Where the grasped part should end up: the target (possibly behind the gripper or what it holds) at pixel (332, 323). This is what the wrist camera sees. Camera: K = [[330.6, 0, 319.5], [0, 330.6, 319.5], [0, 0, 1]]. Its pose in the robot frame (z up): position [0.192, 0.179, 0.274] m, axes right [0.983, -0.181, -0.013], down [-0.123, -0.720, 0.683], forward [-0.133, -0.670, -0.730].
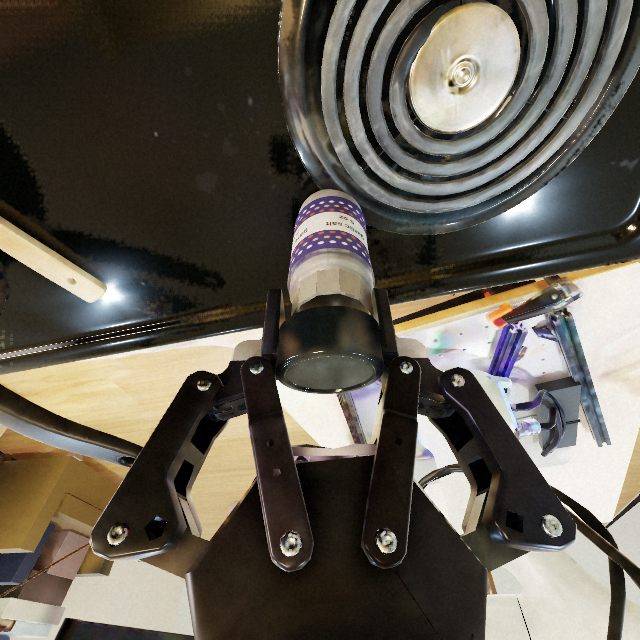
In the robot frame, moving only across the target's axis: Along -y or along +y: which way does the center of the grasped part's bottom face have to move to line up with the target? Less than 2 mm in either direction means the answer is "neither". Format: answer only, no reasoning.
-y
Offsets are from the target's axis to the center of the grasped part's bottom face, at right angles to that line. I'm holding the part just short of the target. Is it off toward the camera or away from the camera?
It's off toward the camera.
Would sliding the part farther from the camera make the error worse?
No
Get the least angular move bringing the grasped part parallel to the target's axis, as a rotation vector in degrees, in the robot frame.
[-14, 2, 0]
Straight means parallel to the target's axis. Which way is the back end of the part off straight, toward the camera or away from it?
Away from the camera, by 14°.
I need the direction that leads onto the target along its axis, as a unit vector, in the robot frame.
[0.00, 0.00, -1.00]
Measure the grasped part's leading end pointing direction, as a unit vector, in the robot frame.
[0.03, 0.25, -0.97]
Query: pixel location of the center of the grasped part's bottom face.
(329, 332)
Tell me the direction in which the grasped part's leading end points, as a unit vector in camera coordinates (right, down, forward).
[0.00, -0.84, 0.54]
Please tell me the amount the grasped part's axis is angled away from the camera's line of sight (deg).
60 degrees
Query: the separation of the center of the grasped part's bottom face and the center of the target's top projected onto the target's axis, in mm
7.9 mm
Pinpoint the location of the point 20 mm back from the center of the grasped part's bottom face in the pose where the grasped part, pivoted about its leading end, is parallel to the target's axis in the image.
(329, 367)
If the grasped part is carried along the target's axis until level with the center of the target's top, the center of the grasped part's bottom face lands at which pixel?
(329, 320)
